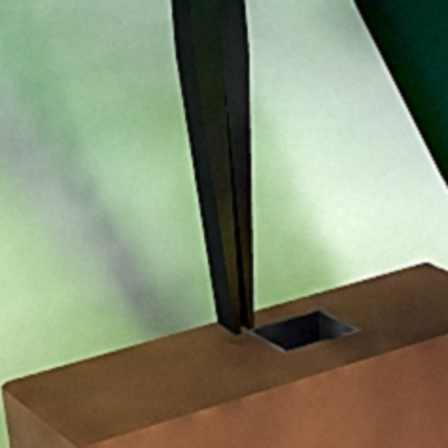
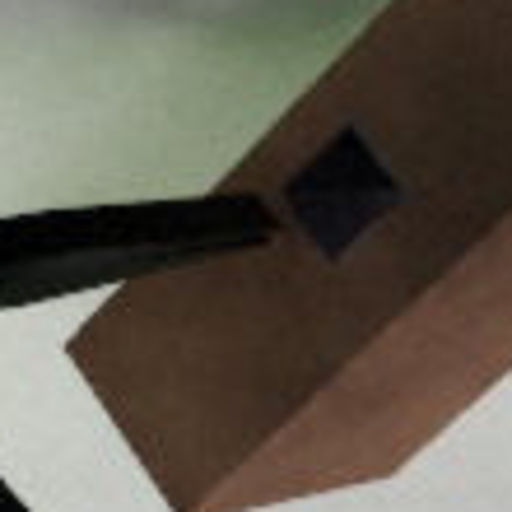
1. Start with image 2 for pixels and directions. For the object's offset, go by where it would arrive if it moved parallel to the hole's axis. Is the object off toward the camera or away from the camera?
away from the camera

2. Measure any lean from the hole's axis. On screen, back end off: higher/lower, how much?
Lower, 4°

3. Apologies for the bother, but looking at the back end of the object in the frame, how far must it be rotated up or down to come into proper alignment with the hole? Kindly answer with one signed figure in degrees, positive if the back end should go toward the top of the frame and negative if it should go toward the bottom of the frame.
+4°

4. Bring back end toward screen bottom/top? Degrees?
Toward screen top, 4°

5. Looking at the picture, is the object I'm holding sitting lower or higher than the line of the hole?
lower

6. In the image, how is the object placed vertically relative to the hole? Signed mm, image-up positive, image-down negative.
-2 mm

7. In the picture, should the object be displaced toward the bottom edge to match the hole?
No
